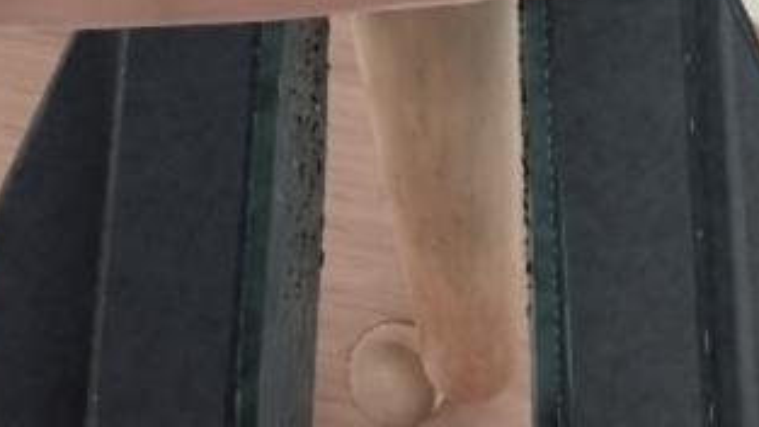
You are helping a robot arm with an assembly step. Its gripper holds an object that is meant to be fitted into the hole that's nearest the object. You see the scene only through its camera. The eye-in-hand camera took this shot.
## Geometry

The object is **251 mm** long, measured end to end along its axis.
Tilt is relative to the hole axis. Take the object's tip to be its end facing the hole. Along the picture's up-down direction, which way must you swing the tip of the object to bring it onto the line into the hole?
Downward

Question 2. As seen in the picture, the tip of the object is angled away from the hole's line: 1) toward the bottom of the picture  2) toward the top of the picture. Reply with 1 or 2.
2

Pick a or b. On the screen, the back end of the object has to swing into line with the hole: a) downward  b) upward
b

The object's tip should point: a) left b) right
a

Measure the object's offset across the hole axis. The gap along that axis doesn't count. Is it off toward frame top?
Yes

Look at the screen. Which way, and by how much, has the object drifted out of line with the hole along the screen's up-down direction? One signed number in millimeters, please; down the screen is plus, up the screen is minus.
-1 mm

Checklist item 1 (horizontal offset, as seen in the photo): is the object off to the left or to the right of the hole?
Right

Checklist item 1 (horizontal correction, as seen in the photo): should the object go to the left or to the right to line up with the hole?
Left

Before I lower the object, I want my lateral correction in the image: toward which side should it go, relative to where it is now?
The left.
